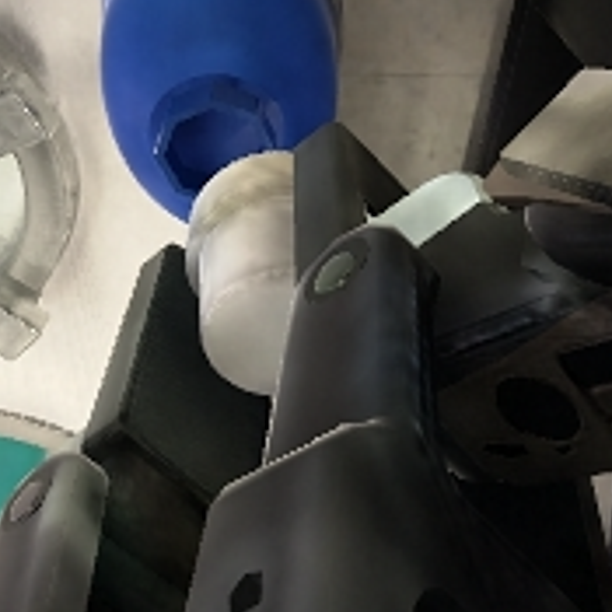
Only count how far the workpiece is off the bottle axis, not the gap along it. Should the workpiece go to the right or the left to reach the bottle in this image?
The left

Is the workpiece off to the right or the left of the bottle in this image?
The right

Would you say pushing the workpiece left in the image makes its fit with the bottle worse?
No

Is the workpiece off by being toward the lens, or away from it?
Toward the lens, 2 mm.

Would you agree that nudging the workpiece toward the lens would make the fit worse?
Yes

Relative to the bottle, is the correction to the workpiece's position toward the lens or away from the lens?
Away from the lens
